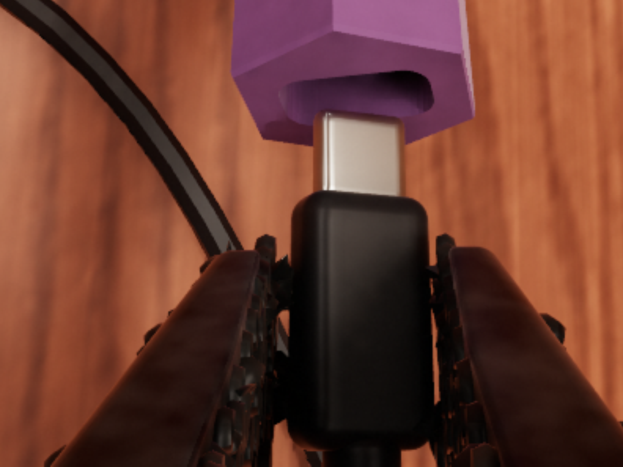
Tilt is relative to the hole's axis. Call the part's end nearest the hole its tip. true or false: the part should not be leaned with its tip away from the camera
false
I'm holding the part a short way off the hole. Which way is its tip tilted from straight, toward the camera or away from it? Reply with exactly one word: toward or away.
toward
